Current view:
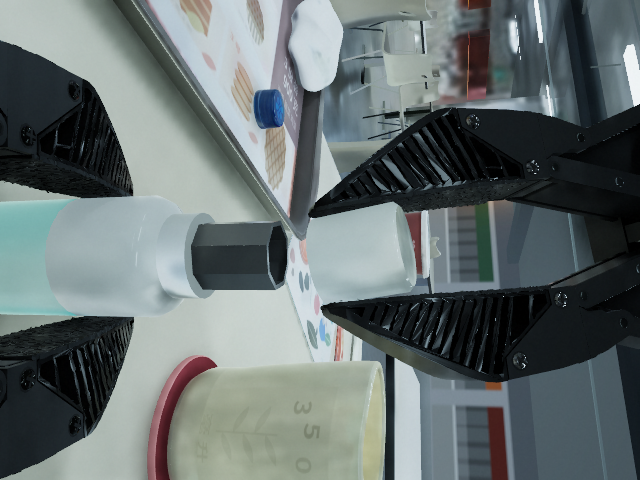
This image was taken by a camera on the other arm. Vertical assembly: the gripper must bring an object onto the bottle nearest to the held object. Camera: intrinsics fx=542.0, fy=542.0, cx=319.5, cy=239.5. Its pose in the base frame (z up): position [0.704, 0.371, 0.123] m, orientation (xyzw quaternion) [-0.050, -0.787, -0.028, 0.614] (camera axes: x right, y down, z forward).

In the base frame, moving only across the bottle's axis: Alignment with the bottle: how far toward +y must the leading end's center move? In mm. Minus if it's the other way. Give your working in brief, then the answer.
Move toward the bottom of the picture ≈ -2.1 mm, along [0.14, 0.99, 0.00]
Move away from the viewer ≈ -6.0 mm, along [-0.99, 0.14, 0.00]
y: -2.1 × 0.99 + -6.0 × 0.14 = -2.9 mm
=> -2.9

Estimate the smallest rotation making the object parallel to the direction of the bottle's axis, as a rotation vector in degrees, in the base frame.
[-10, -3, 0]

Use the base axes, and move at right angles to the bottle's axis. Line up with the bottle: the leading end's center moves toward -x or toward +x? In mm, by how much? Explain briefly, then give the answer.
Move toward the bottom of the picture ≈ -2.1 mm, along [0.14, 0.99, 0.00]
Move away from the viewer ≈ -6.0 mm, along [-0.99, 0.14, 0.00]
x: -2.1 × 0.14 + -6.0 × -0.99 = 5.6 mm
=> +x, 5.6 mm

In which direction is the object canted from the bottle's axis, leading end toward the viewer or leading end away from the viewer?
away

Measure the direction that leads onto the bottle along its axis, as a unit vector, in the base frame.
[0.00, 0.00, -1.00]

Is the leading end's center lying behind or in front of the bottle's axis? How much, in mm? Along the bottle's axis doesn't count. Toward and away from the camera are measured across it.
behind, 6.0 mm

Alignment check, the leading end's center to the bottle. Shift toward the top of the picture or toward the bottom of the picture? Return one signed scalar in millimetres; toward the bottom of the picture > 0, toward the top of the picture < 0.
-2.1

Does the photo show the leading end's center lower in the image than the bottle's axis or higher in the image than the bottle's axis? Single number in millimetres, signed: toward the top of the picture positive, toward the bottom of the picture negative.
-2.1
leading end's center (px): [322, 261]
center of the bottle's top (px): [278, 254]
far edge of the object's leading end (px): [335, 260]
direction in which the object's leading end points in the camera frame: [-0.93, 0.19, 0.31]
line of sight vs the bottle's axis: 71°
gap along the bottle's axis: 12.5 mm
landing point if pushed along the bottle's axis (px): [284, 261]
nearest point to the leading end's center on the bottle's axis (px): [318, 254]
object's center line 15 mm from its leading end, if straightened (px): [371, 260]
